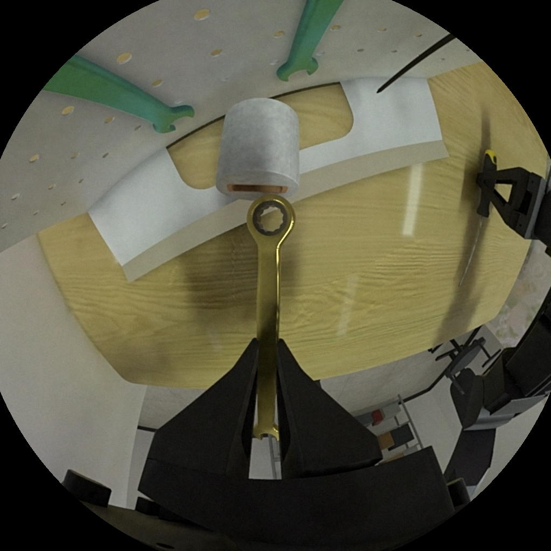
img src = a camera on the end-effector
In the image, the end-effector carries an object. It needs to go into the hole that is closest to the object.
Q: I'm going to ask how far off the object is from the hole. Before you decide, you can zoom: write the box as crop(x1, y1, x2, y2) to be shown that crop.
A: crop(160, 110, 410, 360)
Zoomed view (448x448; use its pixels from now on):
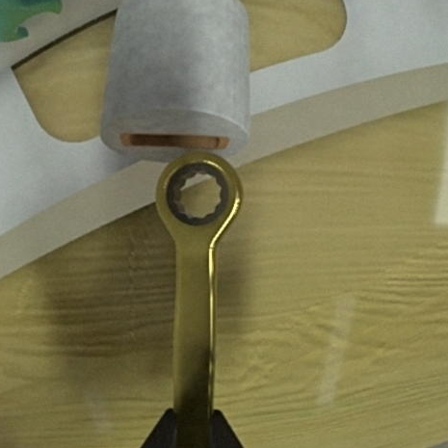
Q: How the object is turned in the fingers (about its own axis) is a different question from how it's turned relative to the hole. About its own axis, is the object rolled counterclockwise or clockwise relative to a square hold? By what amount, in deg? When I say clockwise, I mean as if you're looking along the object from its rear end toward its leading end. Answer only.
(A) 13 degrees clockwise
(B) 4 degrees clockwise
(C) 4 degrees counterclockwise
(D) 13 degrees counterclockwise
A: D
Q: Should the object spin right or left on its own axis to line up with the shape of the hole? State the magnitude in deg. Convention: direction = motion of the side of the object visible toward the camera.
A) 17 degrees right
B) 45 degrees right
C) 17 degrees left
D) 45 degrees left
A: A
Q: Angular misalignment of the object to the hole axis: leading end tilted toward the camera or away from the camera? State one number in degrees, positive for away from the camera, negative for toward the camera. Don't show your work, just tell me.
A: -9
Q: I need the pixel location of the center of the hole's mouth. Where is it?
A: (174, 140)
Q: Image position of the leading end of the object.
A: (201, 152)
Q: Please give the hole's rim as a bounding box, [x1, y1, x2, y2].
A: [127, 134, 221, 148]
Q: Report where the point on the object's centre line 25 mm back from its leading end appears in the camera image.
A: (197, 251)
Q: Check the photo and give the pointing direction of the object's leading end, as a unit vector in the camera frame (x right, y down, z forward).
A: [0.04, -0.98, -0.20]
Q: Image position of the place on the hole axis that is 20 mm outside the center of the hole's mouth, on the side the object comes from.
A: (170, 217)
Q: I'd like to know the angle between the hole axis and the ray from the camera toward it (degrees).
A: 68 degrees
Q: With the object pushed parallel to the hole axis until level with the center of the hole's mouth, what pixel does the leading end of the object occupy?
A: (201, 141)
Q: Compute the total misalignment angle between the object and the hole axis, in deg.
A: 9 degrees
